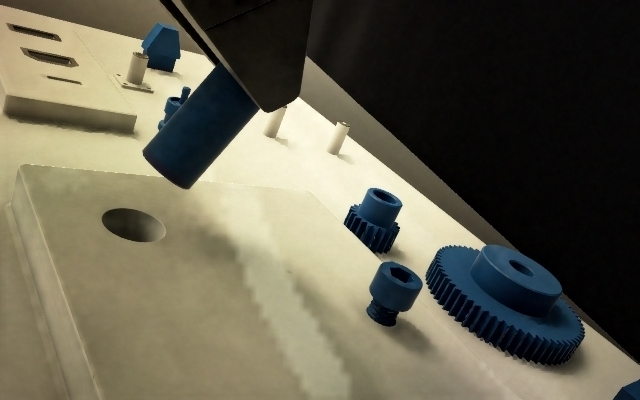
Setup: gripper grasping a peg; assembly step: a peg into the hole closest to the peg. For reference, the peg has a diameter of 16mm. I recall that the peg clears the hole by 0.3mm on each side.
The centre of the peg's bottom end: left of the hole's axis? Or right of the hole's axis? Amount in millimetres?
4 mm right
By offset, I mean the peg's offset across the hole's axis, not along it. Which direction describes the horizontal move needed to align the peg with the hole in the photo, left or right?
Left
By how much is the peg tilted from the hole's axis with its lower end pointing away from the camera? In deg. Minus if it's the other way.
-12
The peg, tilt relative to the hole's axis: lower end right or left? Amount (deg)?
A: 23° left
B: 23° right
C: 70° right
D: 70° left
A
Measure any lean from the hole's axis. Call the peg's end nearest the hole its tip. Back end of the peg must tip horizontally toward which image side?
Left
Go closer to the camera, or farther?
Closer.
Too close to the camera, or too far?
Too far.
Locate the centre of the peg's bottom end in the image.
(165, 171)
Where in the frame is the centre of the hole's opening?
(134, 224)
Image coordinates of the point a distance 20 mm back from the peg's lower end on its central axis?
(214, 115)
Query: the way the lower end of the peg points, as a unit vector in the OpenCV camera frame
[-0.67, 0.74, 0.04]
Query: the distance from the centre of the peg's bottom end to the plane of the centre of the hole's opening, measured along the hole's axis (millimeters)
16
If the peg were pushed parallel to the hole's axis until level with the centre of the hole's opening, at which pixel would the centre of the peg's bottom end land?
(149, 220)
